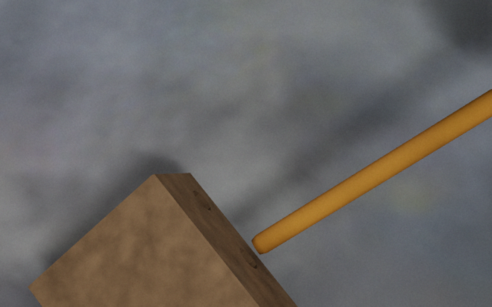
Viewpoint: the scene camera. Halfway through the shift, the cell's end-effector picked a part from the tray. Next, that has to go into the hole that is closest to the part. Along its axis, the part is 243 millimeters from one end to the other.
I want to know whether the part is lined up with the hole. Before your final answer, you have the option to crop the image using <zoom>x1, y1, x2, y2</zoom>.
<zoom>210, 180, 310, 280</zoom>
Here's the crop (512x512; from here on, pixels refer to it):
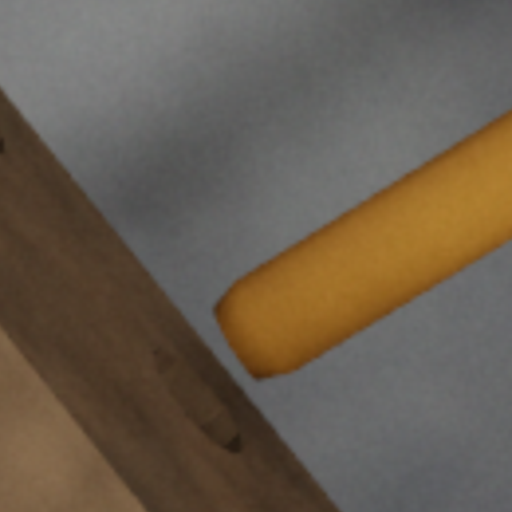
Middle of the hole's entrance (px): (198, 400)
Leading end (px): (236, 343)
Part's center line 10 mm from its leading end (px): (377, 257)
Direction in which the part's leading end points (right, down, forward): [-0.84, 0.53, 0.12]
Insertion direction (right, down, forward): [-0.74, 0.65, 0.19]
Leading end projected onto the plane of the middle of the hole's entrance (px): (197, 376)
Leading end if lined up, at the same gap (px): (237, 367)
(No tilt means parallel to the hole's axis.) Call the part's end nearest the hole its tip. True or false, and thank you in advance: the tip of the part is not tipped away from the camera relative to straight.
True
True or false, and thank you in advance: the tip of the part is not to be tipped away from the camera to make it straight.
False
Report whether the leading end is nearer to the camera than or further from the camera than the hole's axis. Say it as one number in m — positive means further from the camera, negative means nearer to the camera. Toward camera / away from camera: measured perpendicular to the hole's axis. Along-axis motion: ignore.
0.003
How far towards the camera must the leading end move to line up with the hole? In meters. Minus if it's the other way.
0.003
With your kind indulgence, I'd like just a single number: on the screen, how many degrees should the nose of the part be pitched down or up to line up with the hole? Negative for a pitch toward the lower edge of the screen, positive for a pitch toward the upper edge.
-9°
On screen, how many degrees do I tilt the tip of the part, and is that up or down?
9°, down
